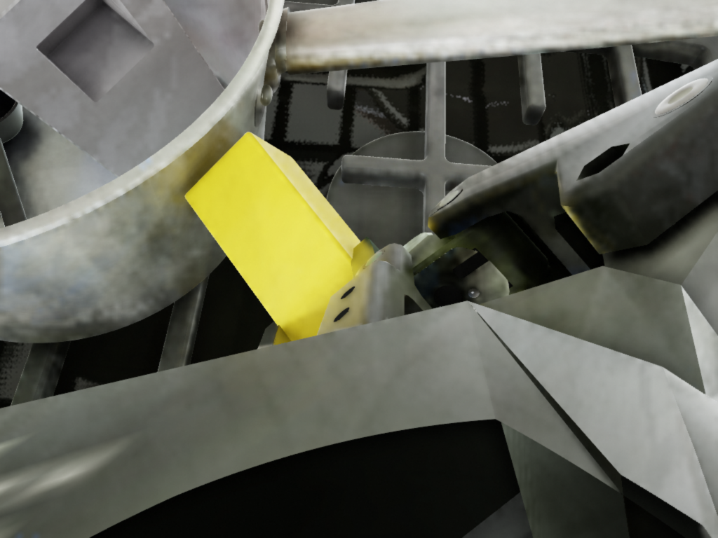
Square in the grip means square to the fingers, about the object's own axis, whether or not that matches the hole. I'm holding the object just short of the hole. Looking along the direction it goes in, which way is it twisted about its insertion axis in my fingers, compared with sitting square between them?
Counterclockwise
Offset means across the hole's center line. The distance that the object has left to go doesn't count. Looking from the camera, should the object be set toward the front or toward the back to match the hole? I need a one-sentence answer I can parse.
It should be set toward the front.
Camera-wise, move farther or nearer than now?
Nearer
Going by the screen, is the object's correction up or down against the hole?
The correction is up on the screen.
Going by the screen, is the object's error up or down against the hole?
The error is down on the screen.
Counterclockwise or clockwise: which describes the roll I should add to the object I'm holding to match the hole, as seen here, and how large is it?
Clockwise, 14°.
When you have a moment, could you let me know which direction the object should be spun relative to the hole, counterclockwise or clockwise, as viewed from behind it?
Clockwise
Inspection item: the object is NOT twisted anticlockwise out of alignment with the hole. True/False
False
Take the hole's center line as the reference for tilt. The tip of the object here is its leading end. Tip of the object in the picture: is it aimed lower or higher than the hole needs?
higher
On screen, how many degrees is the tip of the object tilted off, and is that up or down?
10°, up
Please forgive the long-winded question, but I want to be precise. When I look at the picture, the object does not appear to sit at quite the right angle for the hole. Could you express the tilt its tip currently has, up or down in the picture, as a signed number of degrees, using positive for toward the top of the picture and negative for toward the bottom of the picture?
+10°
